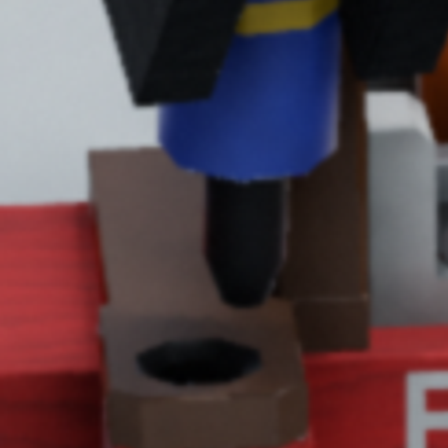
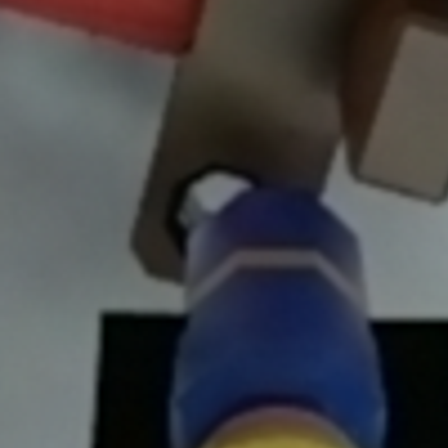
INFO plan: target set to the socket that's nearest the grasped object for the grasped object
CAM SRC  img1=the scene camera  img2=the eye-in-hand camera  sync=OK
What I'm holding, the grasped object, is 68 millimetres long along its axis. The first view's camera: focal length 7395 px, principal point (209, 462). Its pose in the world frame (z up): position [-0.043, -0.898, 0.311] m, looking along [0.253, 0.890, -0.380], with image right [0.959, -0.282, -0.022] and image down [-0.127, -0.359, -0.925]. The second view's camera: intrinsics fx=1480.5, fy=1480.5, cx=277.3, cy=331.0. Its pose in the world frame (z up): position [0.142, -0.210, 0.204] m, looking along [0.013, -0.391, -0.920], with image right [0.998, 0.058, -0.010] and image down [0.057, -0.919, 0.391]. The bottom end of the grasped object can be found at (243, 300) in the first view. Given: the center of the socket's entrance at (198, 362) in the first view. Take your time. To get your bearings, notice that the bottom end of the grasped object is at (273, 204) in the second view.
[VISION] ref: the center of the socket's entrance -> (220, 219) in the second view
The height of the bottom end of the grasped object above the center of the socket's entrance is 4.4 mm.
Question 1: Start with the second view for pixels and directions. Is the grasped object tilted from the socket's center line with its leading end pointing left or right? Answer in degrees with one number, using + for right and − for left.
-1

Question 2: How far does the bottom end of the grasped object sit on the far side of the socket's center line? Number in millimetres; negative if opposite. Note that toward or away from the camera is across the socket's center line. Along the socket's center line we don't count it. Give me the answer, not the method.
-3.7

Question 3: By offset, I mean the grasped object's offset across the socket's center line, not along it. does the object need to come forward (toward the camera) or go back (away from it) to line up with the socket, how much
back, 3.7 mm

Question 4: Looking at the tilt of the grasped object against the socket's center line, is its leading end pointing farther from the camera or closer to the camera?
closer

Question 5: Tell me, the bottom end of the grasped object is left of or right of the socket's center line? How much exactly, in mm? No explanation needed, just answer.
right, 5.5 mm

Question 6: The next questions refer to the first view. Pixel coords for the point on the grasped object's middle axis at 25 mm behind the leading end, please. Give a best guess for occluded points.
(248, 60)

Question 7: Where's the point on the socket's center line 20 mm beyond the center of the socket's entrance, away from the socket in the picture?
(194, 166)

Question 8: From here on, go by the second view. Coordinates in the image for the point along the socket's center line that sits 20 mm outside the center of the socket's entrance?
(211, 285)

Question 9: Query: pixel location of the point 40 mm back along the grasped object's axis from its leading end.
(276, 384)

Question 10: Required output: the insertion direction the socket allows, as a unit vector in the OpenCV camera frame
[0.01, -0.39, 0.92]

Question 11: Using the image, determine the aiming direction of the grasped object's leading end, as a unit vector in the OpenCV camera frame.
[-0.01, -0.44, 0.90]

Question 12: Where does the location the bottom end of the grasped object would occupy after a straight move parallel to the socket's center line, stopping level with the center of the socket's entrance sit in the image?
(273, 192)

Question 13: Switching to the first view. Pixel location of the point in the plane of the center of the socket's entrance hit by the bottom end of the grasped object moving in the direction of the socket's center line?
(244, 342)
